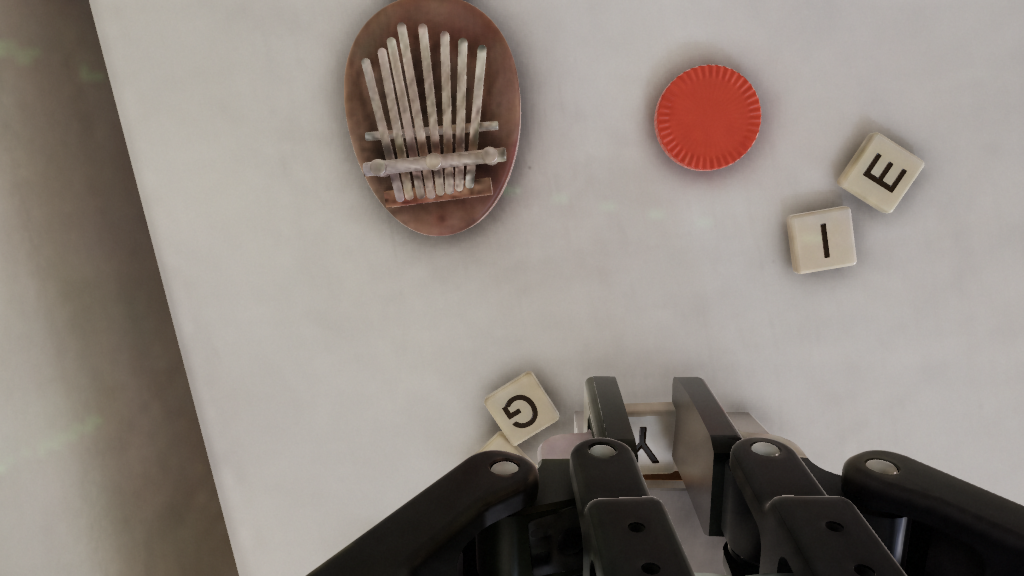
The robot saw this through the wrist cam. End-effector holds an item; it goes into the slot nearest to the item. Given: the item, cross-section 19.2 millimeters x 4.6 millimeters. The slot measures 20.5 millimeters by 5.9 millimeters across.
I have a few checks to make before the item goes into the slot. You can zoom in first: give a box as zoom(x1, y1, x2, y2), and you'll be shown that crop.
zoom(540, 350, 720, 530)
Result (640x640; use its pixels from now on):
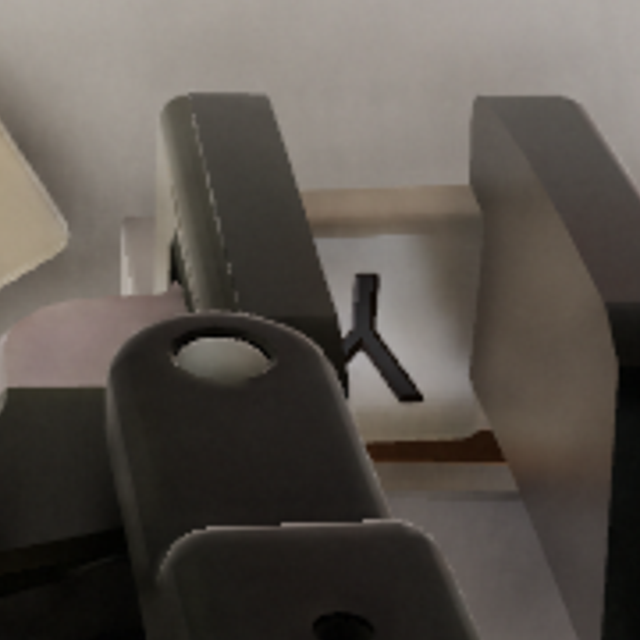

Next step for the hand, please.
Tilt the item's back end 3° left and 16° away from the camera, pivoting on its leading end. Twist it 5° clockwise, as seen from its back end. Move the item 4 mm right and 2 mm away from the camera. Then push it straight in.
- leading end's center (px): (344, 429)
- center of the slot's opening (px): (400, 445)
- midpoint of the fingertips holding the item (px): (356, 228)
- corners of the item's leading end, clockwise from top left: (208, 414), (466, 404), (483, 444), (218, 454)
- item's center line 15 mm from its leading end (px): (357, 254)
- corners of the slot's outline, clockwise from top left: (255, 427), (533, 431), (551, 463), (264, 459)
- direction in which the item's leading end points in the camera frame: [0.01, 0.92, 0.39]
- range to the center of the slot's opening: 18.7 cm
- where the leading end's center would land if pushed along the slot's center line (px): (344, 450)
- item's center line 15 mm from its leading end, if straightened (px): (347, 228)
